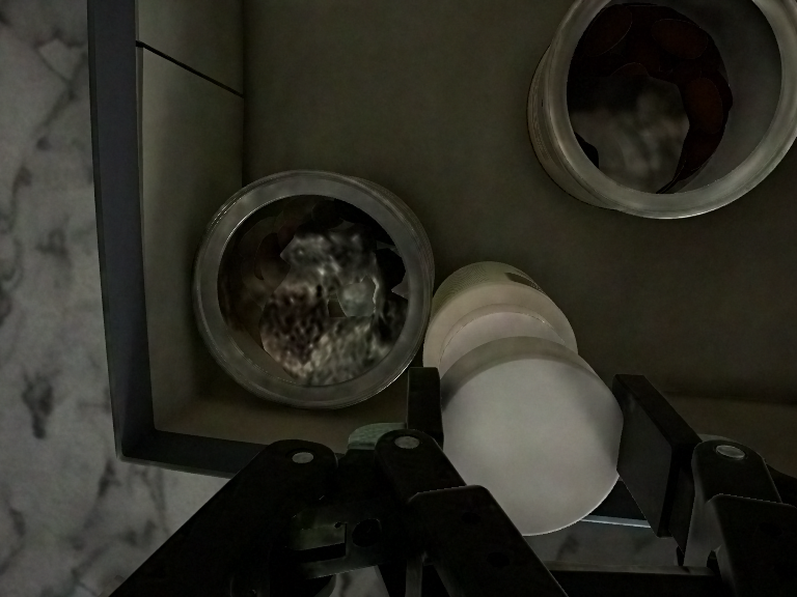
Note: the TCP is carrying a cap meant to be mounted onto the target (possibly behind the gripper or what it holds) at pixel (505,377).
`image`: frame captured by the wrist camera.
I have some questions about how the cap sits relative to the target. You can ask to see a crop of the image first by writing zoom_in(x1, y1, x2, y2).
zoom_in(370, 180, 700, 510)
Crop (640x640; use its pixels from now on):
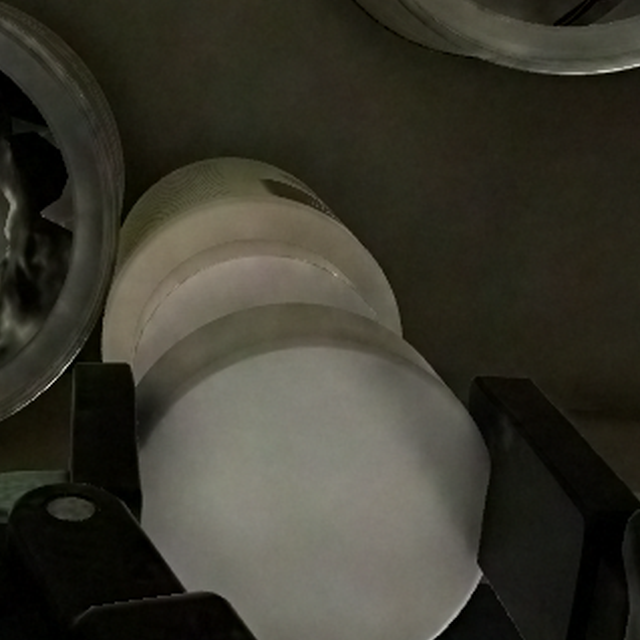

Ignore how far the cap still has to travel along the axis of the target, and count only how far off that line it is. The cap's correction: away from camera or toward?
Toward the camera.

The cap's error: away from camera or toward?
Away from the camera.

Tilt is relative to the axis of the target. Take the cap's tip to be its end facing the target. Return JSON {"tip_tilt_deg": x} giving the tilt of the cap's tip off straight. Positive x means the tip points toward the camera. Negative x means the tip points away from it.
{"tip_tilt_deg": 5}

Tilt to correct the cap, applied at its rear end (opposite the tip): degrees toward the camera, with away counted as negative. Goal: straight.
5°

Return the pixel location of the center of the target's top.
[262, 383]

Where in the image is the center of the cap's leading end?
[285, 470]

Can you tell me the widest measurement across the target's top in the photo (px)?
267

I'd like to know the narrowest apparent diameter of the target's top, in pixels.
250

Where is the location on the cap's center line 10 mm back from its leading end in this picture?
[298, 502]

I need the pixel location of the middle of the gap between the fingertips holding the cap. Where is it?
[290, 432]

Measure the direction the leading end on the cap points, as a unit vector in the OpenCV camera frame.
[0.01, -0.22, 0.97]

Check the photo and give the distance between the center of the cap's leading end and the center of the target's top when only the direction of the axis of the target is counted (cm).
2.94

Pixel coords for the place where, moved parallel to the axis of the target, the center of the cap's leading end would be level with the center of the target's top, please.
[265, 405]
